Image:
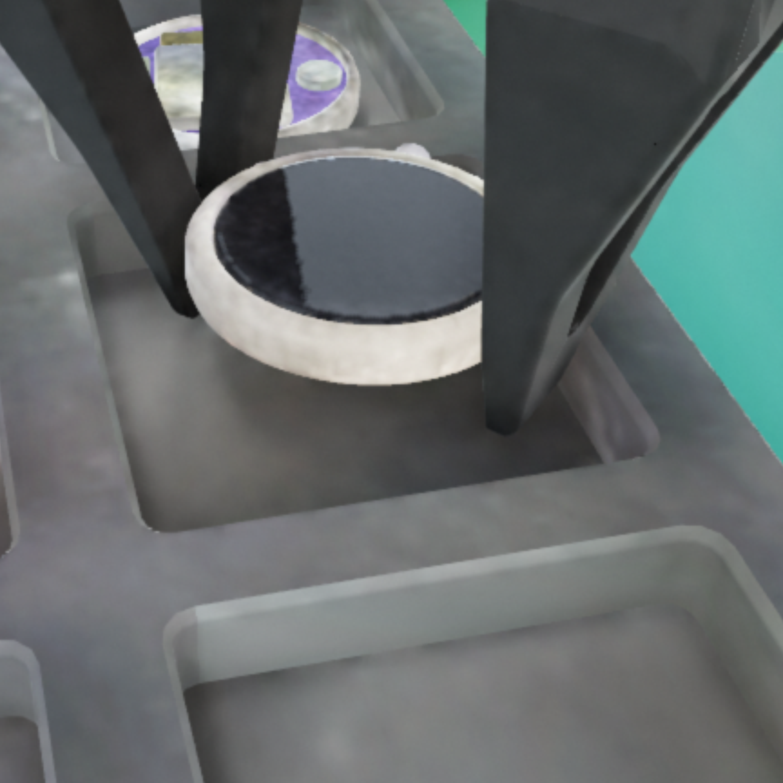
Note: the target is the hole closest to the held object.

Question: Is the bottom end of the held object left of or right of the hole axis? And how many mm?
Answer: Right, 3.0 mm
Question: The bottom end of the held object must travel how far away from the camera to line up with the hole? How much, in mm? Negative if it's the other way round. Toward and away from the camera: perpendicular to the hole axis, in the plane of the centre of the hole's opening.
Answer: -4.9
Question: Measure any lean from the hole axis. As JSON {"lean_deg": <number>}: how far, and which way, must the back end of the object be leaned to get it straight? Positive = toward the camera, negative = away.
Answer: {"lean_deg": 2}
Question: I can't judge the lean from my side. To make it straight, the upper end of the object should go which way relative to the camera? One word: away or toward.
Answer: toward
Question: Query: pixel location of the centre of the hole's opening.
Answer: [332, 315]
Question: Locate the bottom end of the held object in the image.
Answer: [357, 284]
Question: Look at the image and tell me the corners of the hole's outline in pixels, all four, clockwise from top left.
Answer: [65, 207], [474, 152], [668, 450], [141, 535]
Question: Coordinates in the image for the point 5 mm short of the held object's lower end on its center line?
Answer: [361, 252]
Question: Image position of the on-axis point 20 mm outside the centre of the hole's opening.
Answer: [341, 183]
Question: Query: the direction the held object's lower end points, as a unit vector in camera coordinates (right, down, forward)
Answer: [0.02, 0.73, 0.69]
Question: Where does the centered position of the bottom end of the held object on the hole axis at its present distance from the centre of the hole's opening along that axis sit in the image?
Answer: [333, 306]
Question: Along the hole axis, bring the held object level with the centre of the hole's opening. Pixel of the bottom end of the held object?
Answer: [357, 293]
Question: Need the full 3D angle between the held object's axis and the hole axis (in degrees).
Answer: 2°
